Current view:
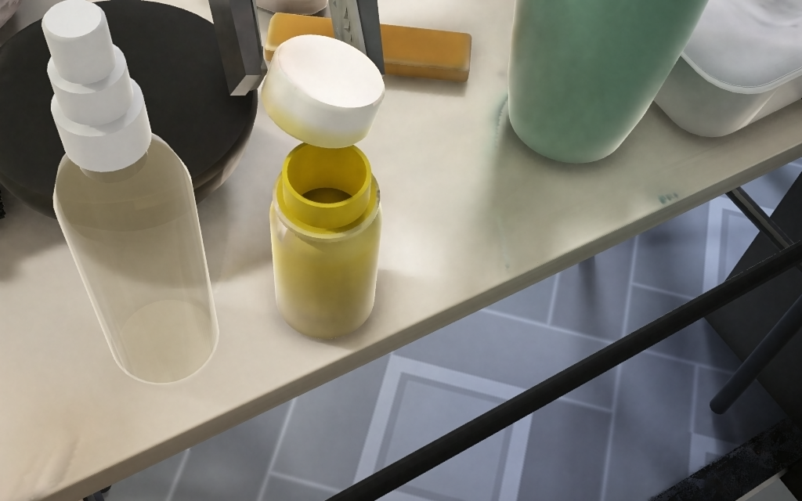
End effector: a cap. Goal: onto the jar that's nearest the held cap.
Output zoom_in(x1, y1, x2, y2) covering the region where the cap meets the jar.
zoom_in(190, 0, 450, 260)
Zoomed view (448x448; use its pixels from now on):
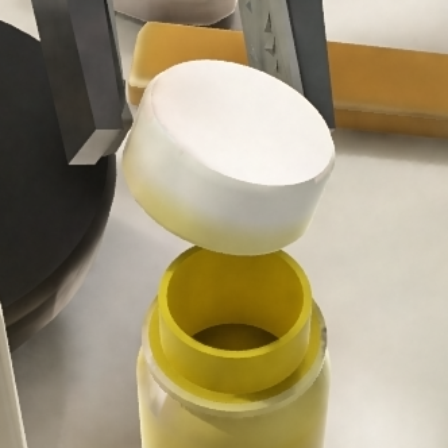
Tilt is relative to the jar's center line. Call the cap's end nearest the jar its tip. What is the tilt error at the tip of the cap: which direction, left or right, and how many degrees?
Left, 17°
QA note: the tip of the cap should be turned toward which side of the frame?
Right
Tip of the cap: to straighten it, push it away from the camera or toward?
Away
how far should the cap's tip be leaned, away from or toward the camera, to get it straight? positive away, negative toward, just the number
+9°
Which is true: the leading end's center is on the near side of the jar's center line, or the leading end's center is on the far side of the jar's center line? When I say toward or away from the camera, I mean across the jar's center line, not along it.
Far side
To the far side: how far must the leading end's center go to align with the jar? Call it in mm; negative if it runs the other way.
-3.8
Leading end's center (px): [217, 189]
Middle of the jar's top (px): [235, 295]
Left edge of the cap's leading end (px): [119, 164]
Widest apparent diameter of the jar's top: 154 px
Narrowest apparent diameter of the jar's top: 121 px
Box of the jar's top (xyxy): [158, 237, 311, 357]
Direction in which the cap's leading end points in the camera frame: [-0.35, 0.64, 0.68]
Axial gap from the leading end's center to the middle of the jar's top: 22.3 mm
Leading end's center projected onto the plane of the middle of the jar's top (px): [217, 277]
